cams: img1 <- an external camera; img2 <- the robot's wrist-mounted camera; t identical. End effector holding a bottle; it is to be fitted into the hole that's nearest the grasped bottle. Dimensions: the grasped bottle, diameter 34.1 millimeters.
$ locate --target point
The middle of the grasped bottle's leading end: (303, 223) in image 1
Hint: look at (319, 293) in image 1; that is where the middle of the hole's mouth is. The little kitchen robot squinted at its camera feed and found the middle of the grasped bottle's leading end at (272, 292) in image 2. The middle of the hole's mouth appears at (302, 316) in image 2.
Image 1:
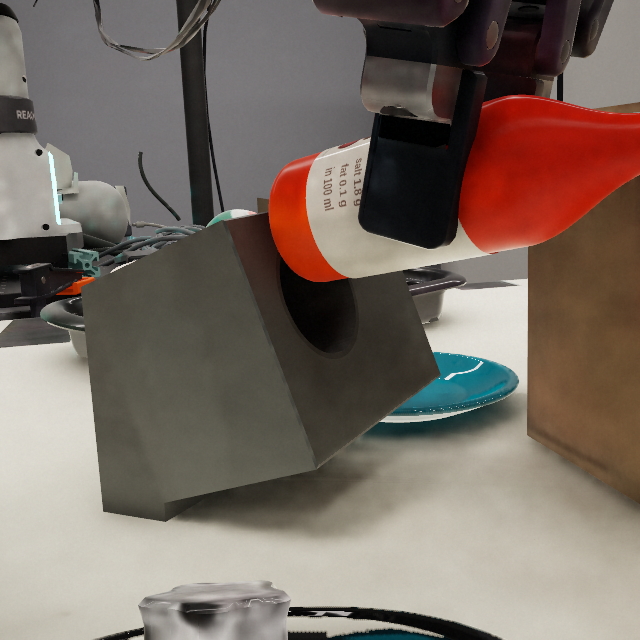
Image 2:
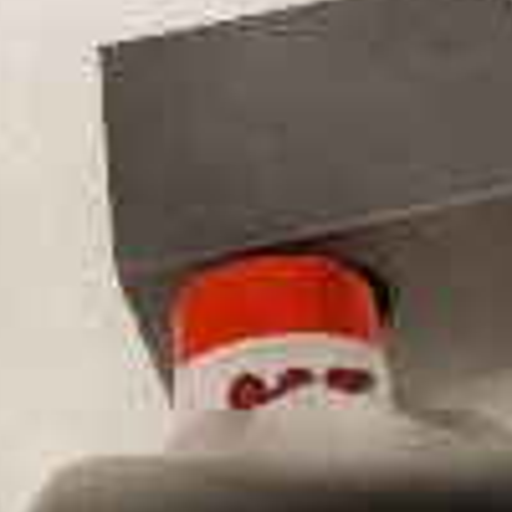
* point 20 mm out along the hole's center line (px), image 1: (379, 271)
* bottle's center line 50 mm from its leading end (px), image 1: (470, 183)
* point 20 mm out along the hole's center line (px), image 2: (323, 414)
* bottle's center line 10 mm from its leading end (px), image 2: (277, 348)
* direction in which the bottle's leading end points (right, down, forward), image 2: [-0.10, -0.82, 0.57]
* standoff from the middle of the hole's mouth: 6 mm
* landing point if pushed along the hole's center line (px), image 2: (267, 264)
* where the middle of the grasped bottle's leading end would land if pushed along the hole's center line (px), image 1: (287, 230)

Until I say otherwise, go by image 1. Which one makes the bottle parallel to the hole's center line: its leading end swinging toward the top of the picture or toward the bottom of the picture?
down

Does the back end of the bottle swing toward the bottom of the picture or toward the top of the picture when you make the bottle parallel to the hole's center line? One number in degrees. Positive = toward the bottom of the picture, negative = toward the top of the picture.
-8

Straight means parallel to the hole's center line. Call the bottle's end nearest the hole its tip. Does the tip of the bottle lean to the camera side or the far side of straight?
It leans to the far side, by 6°.

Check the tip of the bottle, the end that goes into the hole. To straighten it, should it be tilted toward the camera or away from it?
Toward the camera

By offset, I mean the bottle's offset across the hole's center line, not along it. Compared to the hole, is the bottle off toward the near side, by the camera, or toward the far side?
Toward the near side, 3 mm.

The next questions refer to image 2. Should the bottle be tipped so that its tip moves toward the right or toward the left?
Its tip should move toward the left.

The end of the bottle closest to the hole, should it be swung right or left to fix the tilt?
It should be swung left.
